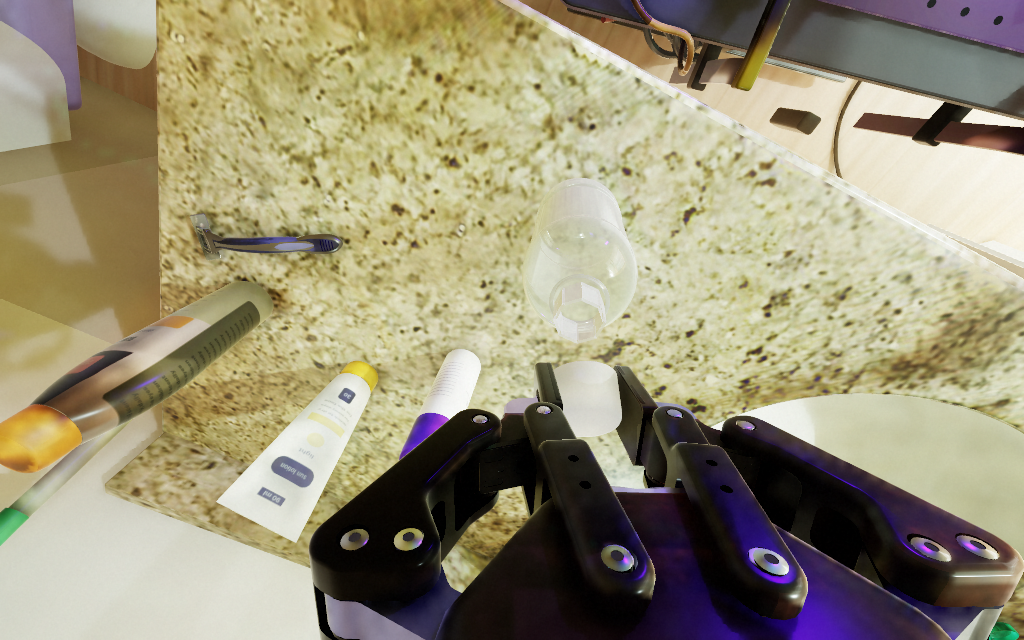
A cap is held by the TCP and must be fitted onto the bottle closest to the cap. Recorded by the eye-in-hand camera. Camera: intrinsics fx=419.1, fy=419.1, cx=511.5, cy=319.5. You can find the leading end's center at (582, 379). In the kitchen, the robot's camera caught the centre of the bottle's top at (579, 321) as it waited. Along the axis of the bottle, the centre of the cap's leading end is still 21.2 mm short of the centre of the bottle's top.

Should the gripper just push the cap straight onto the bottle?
Not yet. Tilt the cap's rear end 3° to the left and 22° toward the viewer, pivoting on its leading end. Shift the cap 14.7 mm toward the viewer. Then slide it straight on.
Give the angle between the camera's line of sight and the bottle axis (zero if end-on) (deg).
30
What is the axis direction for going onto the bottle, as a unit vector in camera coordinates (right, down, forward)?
[0.12, -0.50, 0.86]
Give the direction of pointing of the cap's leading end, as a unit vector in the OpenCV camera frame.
[0.03, -0.78, 0.62]
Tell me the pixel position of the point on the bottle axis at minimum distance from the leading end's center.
(580, 349)
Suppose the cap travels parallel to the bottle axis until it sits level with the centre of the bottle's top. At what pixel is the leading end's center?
(581, 350)
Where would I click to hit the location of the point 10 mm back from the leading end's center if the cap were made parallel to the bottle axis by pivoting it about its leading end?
(582, 395)
